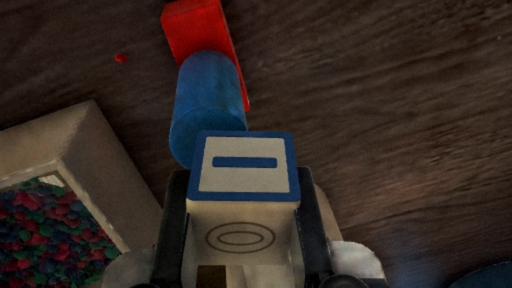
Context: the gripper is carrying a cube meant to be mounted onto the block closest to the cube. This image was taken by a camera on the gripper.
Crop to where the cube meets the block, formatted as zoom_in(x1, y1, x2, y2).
zoom_in(100, 78, 310, 288)
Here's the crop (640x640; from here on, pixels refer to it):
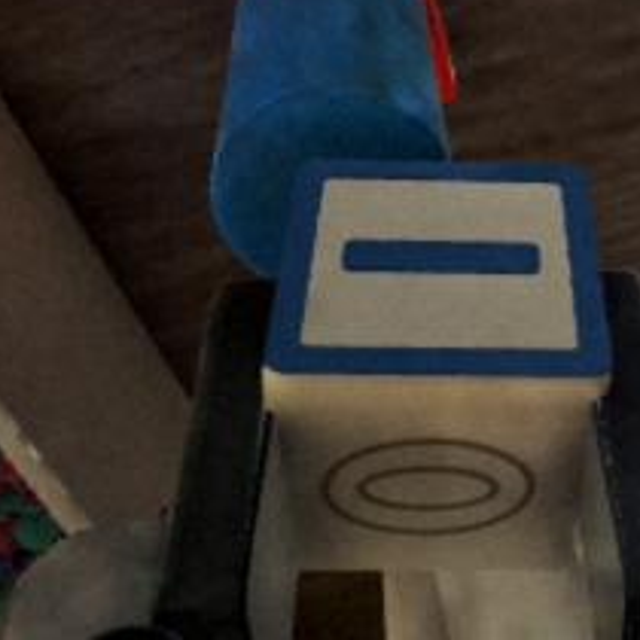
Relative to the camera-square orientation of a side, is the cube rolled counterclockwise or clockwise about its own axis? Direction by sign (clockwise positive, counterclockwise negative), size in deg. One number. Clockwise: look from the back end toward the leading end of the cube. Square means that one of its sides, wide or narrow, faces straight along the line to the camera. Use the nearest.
4.4
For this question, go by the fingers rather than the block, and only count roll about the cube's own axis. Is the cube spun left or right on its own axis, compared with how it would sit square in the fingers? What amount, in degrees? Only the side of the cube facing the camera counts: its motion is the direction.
right, 5.4°
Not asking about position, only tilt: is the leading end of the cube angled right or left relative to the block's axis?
right
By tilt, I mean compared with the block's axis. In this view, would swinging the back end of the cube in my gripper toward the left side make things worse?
Yes
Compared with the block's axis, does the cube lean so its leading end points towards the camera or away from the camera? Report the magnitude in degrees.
towards, 6.8°
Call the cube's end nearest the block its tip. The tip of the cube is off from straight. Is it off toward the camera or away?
toward
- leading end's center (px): [434, 269]
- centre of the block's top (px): [334, 200]
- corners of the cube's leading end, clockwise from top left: [298, 152], [585, 164], [548, 367], [301, 360]
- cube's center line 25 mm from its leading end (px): [437, 450]
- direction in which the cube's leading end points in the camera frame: [-0.04, -0.64, 0.77]
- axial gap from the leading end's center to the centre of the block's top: 15.4 mm
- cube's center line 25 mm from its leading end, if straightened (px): [454, 427]
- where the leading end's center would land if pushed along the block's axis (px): [424, 194]
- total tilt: 7.8°
